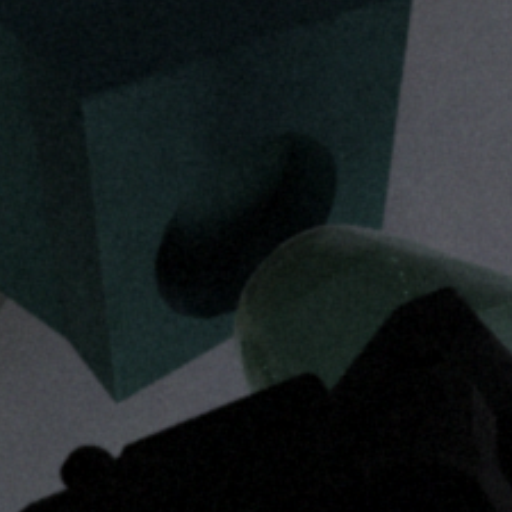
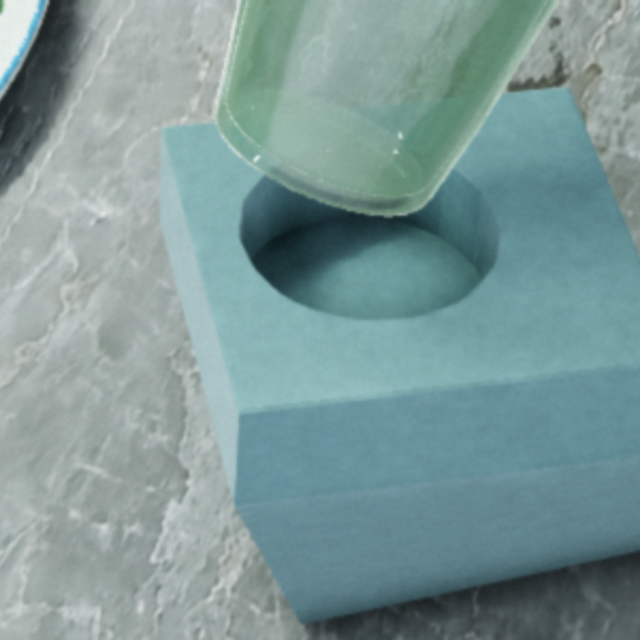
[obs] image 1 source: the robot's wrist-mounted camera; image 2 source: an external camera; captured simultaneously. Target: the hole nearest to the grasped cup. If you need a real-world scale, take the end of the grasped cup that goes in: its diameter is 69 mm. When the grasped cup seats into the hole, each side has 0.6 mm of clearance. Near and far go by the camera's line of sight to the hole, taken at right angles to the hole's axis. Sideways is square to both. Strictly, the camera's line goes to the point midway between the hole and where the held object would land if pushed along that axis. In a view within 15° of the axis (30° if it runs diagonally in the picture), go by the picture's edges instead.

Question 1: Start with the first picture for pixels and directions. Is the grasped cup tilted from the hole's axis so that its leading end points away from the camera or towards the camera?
away

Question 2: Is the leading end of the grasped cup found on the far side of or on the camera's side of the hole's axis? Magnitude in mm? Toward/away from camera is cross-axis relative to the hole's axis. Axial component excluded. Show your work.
The first picture: leading end at (323, 312), hole at (253, 227)
The second picture: leading end at (320, 159), hole at (369, 229)
Let g be the gap along the axis, d the offset away from the first picture's camera, and s the offset downward in the first picture
s ≈ 4.7 mm
In the first picture it looks 34.7 mm out along the axis: 0.81 g + 0.59 d - 0.01 s = 34.7
In the second picture it looks 17.1 mm out along the axis: 0.74 g - 0.5 d + 0.45 s = 17.1
Solving: g = 31.1 mm, d = 16.1 mm
Final answer: 16.1 mm to the far side

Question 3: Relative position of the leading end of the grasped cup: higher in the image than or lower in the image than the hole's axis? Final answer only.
lower

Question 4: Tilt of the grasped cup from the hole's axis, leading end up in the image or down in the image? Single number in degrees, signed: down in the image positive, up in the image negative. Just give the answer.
1

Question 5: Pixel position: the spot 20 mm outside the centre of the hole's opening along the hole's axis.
(291, 262)

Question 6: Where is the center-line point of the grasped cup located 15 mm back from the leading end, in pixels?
(343, 332)

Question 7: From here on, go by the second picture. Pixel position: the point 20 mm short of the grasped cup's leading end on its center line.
(348, 92)

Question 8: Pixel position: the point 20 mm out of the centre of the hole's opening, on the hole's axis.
(374, 174)

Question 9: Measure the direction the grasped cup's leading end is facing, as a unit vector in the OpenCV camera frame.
[-0.36, 0.84, 0.41]

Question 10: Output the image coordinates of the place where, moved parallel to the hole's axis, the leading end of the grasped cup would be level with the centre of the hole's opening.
(314, 247)

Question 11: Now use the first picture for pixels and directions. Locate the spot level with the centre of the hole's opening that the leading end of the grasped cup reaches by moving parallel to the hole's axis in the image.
(264, 257)

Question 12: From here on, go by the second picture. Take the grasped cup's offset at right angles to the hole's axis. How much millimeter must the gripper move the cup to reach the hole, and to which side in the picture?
14.3 mm to the right

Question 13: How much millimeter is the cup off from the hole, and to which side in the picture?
14.3 mm to the left
